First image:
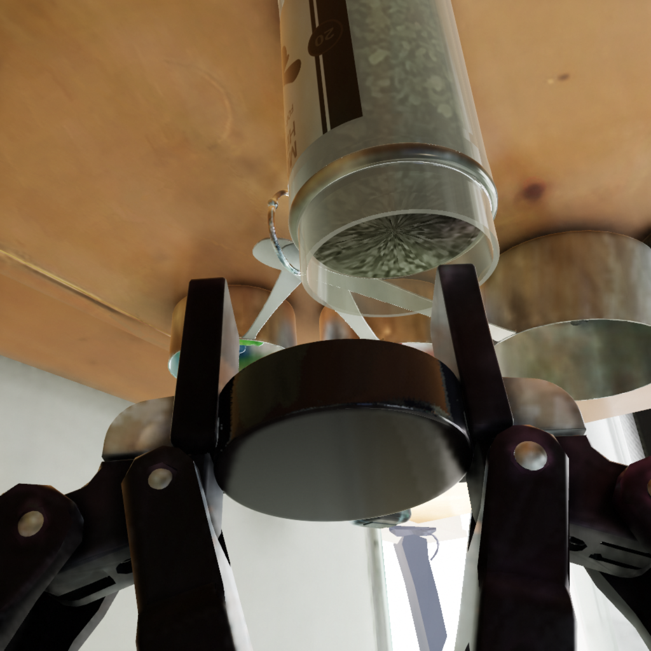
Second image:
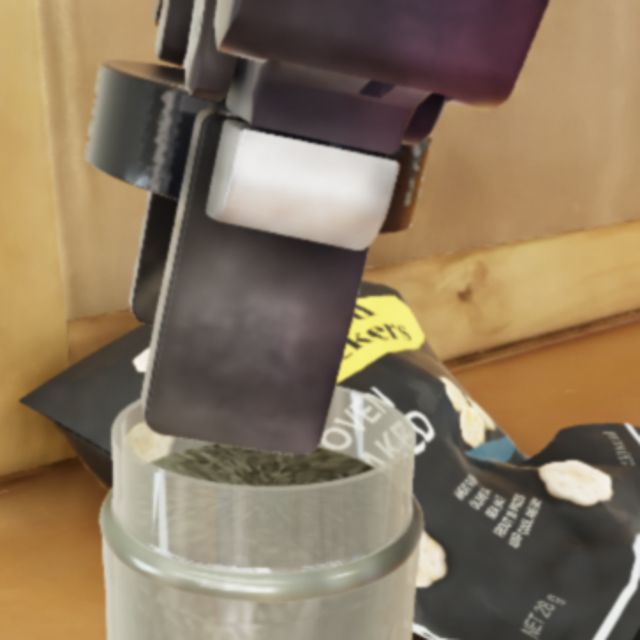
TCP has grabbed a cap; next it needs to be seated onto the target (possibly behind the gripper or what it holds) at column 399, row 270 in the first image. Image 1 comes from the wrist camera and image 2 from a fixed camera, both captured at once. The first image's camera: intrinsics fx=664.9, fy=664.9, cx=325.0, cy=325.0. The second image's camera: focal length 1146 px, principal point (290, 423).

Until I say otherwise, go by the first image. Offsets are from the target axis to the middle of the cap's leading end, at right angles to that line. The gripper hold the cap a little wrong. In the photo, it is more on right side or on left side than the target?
Left side

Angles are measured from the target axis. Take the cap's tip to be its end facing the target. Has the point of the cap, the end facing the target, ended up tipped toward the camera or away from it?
Away from it

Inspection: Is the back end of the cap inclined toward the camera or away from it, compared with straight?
The back end is inclined 10.4° toward the camera.
